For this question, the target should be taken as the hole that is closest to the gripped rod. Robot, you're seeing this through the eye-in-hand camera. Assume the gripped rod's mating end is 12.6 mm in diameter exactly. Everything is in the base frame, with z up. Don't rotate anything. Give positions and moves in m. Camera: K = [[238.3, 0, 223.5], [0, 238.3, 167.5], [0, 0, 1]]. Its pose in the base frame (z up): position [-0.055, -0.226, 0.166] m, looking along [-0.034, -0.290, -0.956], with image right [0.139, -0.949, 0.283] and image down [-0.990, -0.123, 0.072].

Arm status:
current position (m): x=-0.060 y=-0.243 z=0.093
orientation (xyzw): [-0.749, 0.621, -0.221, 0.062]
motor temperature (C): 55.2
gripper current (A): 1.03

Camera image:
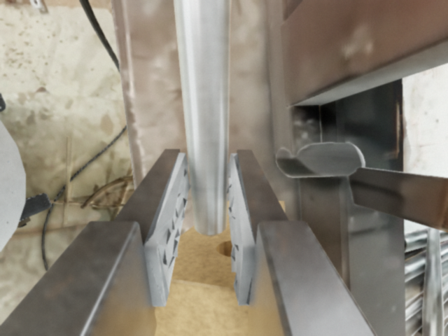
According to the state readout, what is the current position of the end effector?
x=-0.060 y=-0.243 z=0.093
